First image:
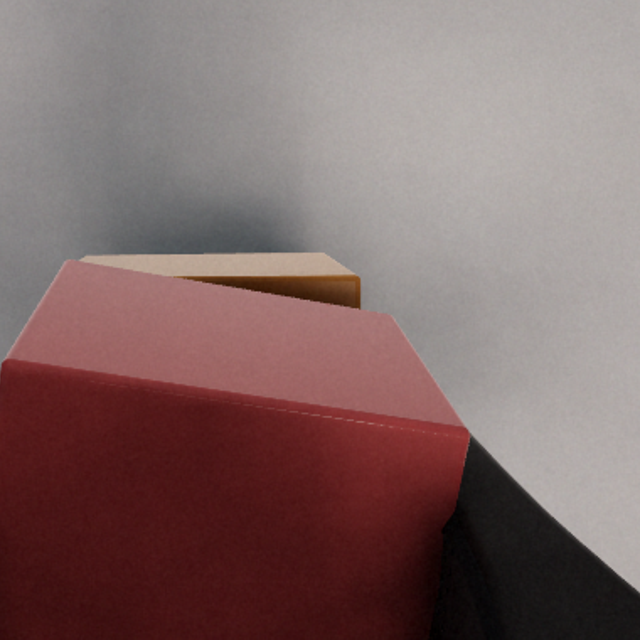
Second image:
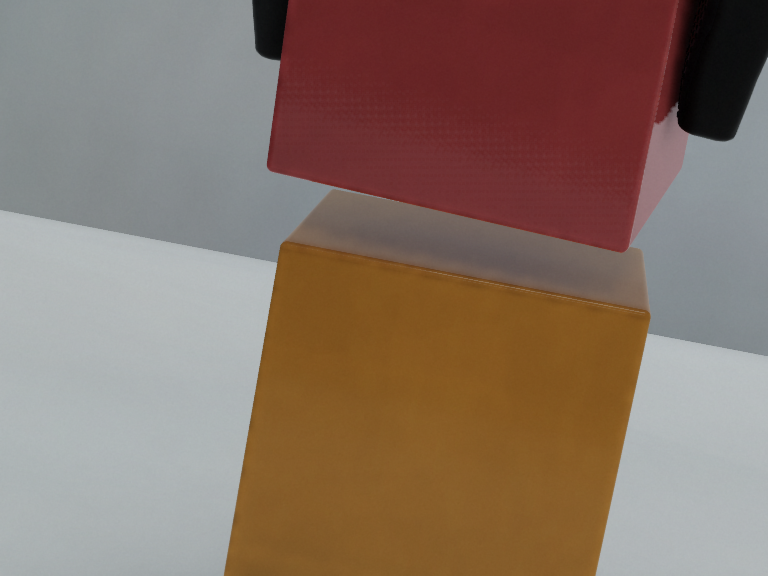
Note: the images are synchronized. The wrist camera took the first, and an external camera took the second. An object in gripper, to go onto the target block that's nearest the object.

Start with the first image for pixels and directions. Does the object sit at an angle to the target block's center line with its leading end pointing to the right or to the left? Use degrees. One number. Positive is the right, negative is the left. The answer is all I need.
0
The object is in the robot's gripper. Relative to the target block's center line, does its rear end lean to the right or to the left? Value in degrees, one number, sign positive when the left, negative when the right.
0
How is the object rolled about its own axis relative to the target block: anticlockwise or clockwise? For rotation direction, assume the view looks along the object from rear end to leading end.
Clockwise
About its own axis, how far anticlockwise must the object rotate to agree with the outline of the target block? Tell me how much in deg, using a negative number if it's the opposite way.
9
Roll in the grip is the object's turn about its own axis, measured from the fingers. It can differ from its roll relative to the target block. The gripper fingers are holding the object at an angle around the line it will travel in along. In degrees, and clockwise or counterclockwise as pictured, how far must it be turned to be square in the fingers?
8 degrees, counterclockwise
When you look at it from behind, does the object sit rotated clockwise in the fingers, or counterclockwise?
clockwise
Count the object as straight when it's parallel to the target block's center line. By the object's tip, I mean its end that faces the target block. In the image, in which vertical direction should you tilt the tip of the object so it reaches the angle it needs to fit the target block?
Down
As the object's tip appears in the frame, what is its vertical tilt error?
Tip tilted up
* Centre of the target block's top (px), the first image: [207, 429]
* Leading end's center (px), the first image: [204, 442]
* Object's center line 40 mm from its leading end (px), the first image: [204, 609]
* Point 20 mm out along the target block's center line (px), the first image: [209, 470]
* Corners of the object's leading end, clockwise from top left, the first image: [63, 257], [395, 308], [336, 615], [21, 569]
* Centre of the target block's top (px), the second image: [476, 244]
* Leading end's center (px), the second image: [486, 172]
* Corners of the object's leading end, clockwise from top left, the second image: [263, 173], [370, 101], [682, 170], [625, 257]
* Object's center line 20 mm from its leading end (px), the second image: [516, 1]
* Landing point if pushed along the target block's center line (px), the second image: [472, 243]
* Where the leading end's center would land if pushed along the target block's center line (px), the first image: [204, 426]
